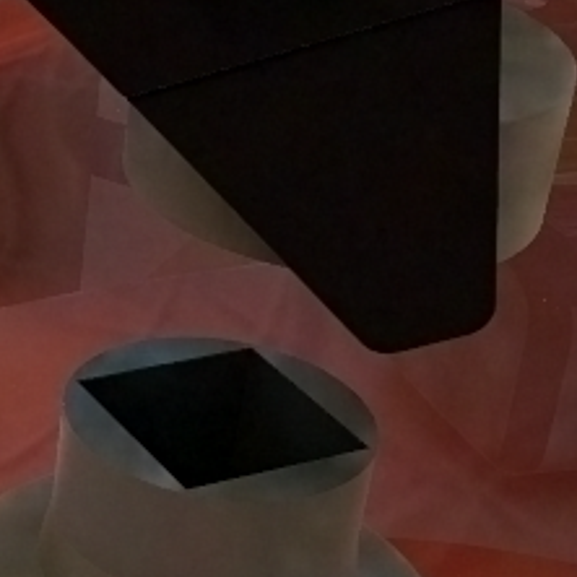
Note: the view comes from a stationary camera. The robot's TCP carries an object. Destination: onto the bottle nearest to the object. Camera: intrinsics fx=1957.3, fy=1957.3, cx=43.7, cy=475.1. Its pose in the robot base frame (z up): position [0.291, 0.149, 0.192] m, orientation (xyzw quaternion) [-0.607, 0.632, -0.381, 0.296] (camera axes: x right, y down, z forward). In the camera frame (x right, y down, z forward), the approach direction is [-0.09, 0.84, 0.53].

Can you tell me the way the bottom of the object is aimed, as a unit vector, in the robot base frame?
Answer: [0.02, -0.01, -1.00]
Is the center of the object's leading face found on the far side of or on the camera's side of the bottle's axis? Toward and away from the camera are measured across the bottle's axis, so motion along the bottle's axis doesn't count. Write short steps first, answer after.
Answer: Bottom at (331, 179), bottle at (220, 413)
Gap along the axis ≈ 23.4 mm
Pushed straight on, it lands at (292, 393)
Its miss has a component of 30.6 px away from the camera
Scale that way ≈ 4.95 px/mm
Offset = 30.6 / 4.95 = 6.2 mm
=> Far side
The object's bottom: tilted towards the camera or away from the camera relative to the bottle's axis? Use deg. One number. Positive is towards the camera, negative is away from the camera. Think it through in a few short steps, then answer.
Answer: If it were straight, the object would be seen about 67° from end-on
It's seen about 66° from end-on
Its top leans 67 - 66 = 1° towards the camera, so its bottom points away from the camera
=> -1
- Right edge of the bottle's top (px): (379, 439)
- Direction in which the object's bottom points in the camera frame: [-0.08, 0.83, 0.55]
